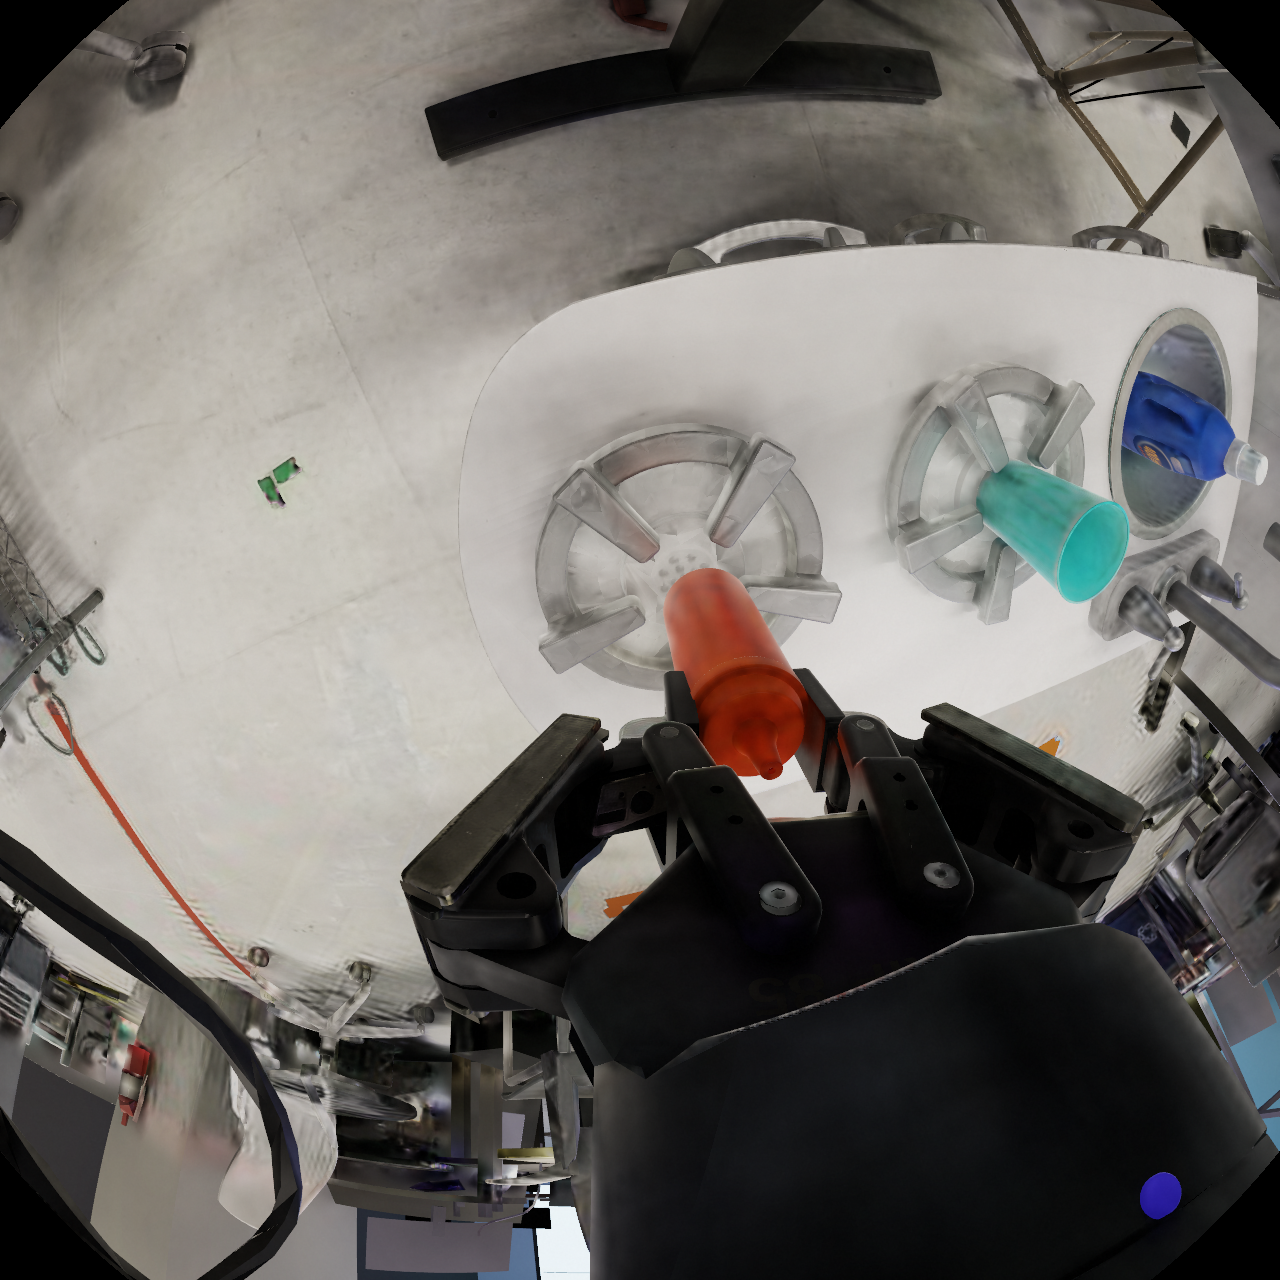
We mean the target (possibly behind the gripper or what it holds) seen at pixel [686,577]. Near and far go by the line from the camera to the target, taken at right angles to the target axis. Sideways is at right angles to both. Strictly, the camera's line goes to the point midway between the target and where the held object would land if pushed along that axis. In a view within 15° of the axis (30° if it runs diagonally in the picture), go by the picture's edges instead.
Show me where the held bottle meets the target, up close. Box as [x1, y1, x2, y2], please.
[480, 460, 940, 920]
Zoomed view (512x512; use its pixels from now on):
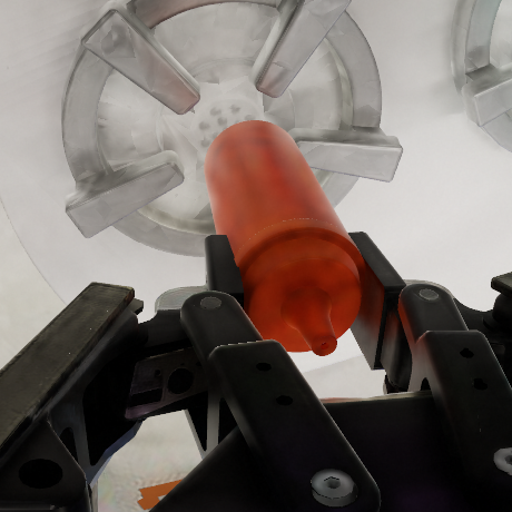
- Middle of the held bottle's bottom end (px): (252, 166)
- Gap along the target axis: 23.7 mm
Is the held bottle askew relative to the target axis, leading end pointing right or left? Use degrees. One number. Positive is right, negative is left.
0
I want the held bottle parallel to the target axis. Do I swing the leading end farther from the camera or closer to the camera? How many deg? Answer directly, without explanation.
13° closer
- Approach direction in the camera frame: [-0.12, -0.56, 0.82]
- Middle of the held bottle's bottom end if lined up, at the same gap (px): (241, 160)
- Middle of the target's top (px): (229, 130)
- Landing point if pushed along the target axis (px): (239, 135)
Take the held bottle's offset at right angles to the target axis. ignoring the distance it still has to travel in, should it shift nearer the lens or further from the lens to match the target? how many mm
nearer the lens, 3.9 mm
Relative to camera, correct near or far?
Near
